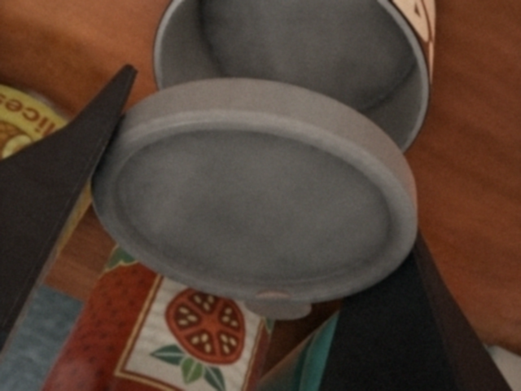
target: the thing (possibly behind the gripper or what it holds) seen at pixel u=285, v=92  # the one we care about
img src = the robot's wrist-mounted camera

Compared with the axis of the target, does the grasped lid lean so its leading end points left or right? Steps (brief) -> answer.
Leading end at [255, 194]
10 mm back along its center line: [249, 232]
If it were straight, that would be at [244, 228]
The difference has a component of 6.1 px right
At about 4.87 px/mm, that's 6.1 / 4.87 = 1.3 mm
Its rear end leans asin(1.3 / 10) = 7° that way, so its leading end points left
Answer: left

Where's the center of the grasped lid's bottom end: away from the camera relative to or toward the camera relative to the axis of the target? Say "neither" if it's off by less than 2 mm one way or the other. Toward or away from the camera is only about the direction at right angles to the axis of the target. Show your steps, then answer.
Leading end at [255, 194], target at [285, 92]
Gap along the axis ≈ 20.8 mm
Pushed straight on, it lands at [276, 133]
Its miss has a component of 41.4 px away from the camera
Scale that way ≈ 3.37 px/mm
Offset = 41.4 / 3.37 = 12.3 mm
Answer: away

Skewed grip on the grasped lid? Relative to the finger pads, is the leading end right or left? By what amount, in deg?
left, 1°

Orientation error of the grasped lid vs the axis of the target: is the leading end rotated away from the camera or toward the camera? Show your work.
If it were straight, the grasped lid would be seen about 47° from end-on
It's seen about 54° from end-on
Its rear end leans 54 - 47 = 7° away from the camera, so its leading end points toward the camera
Answer: toward

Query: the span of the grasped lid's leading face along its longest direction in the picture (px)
317 px

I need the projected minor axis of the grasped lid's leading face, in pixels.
193 px

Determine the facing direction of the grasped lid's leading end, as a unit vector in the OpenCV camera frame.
[0.13, -0.79, 0.59]
